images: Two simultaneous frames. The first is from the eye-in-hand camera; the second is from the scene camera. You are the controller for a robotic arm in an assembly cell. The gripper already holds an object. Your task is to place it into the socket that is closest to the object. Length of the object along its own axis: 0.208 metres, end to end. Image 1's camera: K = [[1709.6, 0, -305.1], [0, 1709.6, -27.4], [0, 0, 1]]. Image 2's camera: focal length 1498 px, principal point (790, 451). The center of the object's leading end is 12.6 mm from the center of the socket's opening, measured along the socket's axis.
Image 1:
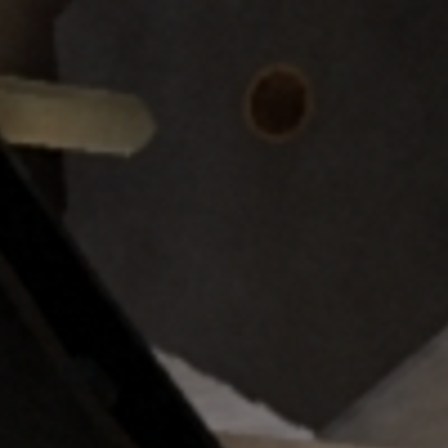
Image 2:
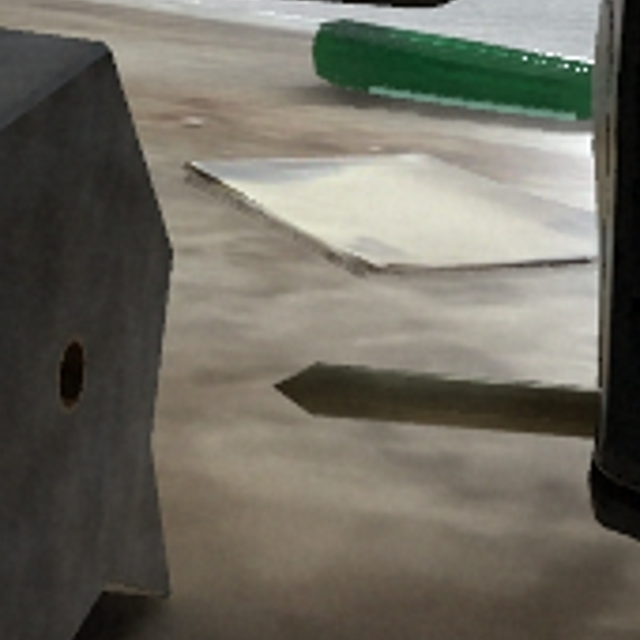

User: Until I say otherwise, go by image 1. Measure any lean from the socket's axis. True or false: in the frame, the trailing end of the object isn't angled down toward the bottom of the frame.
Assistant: False
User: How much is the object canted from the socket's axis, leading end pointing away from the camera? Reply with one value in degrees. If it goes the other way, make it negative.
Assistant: 1
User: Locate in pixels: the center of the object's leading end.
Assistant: (156, 128)
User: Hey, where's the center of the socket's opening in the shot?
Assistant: (277, 102)
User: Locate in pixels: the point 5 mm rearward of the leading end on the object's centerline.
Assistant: (106, 121)
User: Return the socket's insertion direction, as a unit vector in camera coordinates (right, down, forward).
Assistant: [0.79, 0.22, 0.57]
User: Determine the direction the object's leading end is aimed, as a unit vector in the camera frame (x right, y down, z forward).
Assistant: [0.80, 0.14, 0.58]
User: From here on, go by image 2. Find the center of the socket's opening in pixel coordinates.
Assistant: (72, 374)
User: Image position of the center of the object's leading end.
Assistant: (271, 386)
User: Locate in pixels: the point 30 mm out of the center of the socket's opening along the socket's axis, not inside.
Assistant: (507, 422)
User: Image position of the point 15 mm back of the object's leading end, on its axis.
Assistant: (480, 403)
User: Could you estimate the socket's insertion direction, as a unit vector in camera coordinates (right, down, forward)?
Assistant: [-0.99, -0.11, -0.12]
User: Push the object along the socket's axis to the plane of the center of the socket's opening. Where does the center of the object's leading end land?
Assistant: (92, 366)
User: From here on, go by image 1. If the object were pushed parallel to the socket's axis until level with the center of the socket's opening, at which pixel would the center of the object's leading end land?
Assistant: (269, 157)
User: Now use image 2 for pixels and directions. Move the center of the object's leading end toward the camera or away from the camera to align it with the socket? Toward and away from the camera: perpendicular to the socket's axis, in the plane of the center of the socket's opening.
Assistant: Toward
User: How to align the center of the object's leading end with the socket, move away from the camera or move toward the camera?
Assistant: Toward
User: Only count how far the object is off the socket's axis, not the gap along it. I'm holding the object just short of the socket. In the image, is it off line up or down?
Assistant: up
